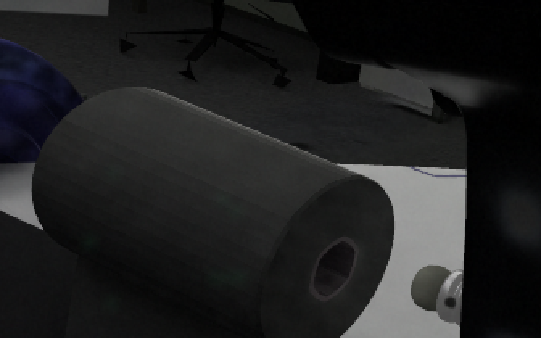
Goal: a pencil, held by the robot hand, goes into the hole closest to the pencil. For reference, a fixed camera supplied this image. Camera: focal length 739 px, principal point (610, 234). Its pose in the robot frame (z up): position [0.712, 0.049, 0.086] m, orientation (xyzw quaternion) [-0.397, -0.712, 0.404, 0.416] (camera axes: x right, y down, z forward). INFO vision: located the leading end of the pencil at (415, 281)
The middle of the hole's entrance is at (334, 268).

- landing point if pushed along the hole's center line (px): (339, 247)
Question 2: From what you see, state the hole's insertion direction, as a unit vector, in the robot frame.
[0.00, -1.00, 0.00]
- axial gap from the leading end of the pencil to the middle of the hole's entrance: 12.6 mm
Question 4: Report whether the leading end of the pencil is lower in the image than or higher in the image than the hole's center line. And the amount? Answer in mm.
higher, 2.9 mm
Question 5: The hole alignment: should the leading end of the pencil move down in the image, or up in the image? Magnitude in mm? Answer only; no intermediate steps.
down, 2.9 mm
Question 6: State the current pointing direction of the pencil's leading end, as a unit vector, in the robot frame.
[-0.01, -1.00, -0.09]
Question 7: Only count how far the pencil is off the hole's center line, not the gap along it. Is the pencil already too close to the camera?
Yes
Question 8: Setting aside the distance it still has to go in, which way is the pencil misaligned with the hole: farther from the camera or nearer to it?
Nearer
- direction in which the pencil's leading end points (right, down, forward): [-0.92, -0.28, 0.28]
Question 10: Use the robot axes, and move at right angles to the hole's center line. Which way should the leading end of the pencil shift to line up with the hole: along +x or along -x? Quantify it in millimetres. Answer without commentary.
+x, 0.2 mm
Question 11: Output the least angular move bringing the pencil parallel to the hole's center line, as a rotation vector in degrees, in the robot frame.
[-5, 0, 0]
